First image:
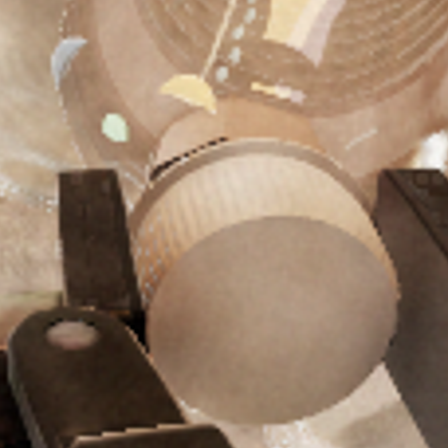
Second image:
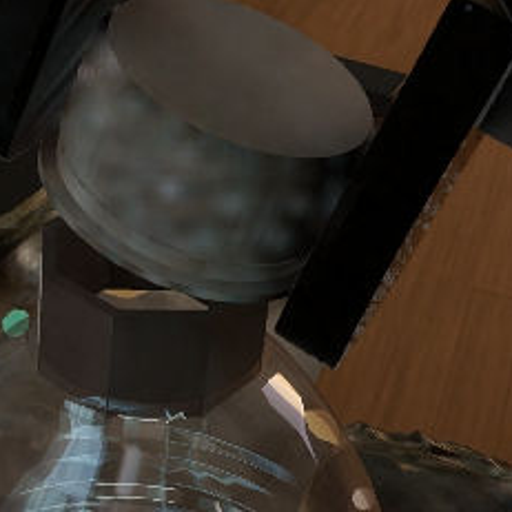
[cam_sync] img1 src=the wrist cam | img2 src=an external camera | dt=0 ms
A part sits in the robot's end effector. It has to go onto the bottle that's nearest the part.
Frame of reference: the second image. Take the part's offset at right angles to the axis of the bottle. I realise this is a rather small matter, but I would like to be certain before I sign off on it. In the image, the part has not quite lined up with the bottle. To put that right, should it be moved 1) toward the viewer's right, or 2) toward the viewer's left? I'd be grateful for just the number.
2
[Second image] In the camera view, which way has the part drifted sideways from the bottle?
To the right
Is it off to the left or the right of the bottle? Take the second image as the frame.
right
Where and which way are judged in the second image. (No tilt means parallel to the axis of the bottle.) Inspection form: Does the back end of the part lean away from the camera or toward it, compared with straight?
The back end leans 4° toward the camera.
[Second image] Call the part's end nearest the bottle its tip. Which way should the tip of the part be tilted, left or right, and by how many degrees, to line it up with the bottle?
Right, 15 degrees
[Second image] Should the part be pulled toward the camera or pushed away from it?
pushed
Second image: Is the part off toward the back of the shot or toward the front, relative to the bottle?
Toward the front
